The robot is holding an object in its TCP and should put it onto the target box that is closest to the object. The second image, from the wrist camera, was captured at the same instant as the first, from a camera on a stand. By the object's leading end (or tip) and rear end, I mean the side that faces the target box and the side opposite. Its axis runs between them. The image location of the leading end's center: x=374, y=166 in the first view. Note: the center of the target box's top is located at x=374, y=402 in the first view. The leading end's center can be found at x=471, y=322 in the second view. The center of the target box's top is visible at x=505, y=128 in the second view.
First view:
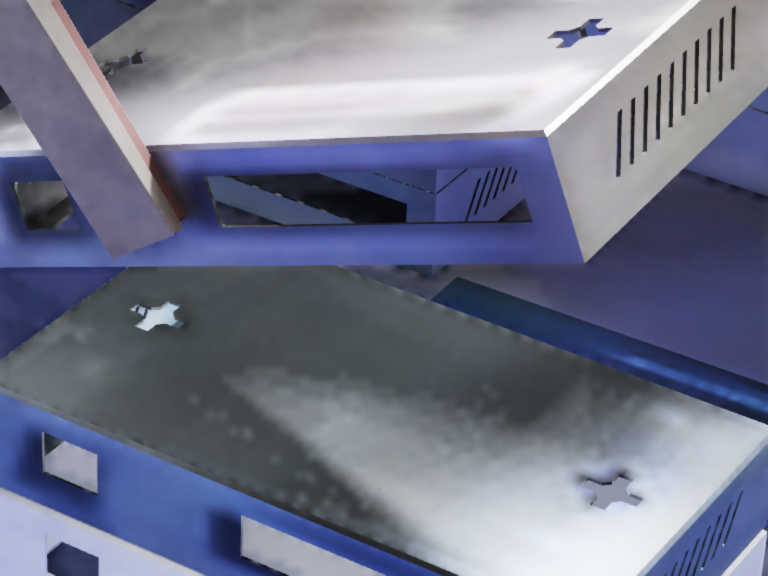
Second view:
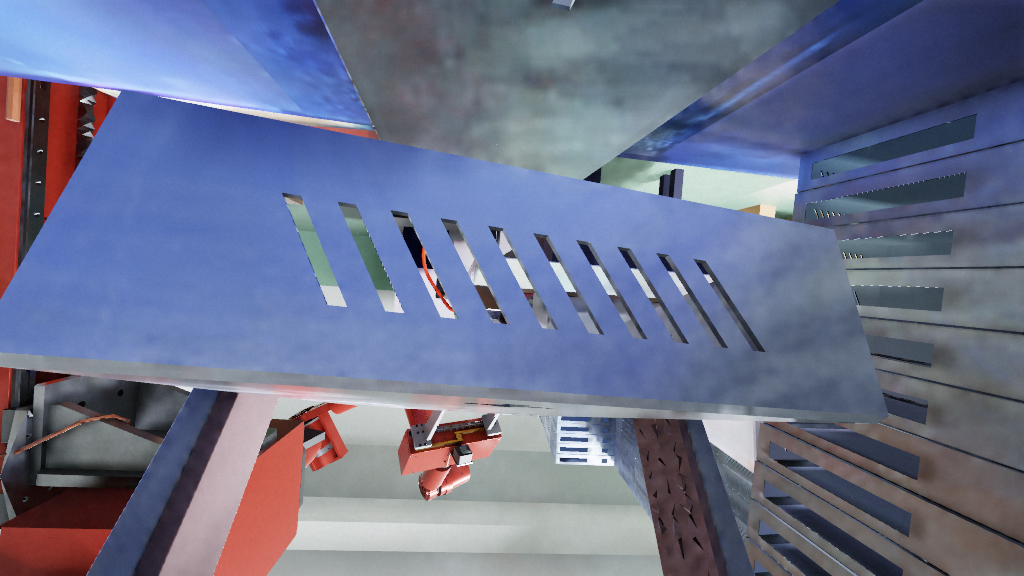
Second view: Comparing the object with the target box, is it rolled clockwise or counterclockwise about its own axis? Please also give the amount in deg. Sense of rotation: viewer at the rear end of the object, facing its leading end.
Clockwise, 1°
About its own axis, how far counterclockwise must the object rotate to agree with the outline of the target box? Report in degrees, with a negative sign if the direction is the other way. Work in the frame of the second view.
+1
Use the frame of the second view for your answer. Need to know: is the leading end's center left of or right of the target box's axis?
Left
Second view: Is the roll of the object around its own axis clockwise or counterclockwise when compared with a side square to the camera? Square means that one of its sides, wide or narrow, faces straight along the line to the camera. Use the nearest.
Clockwise
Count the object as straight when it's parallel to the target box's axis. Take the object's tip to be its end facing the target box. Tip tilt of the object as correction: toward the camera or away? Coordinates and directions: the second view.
As correction, the tip should be tilted 21° toward the camera.
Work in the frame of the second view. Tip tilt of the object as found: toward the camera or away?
As found, the tip is tilted 21° away from the camera.
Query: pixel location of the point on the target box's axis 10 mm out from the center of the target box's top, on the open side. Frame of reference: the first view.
x=376, y=366
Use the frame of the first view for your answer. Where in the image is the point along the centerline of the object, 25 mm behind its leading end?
x=341, y=62
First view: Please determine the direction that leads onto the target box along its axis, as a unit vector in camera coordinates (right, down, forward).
[-0.04, 0.85, 0.53]
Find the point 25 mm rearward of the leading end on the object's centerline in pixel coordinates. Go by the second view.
x=464, y=399
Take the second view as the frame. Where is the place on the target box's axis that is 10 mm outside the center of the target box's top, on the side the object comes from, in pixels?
x=503, y=158
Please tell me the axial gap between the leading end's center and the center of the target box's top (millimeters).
66.4 mm
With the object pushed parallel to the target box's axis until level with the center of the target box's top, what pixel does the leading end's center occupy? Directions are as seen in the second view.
x=486, y=126
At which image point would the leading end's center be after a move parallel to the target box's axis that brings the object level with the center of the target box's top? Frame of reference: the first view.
x=363, y=416
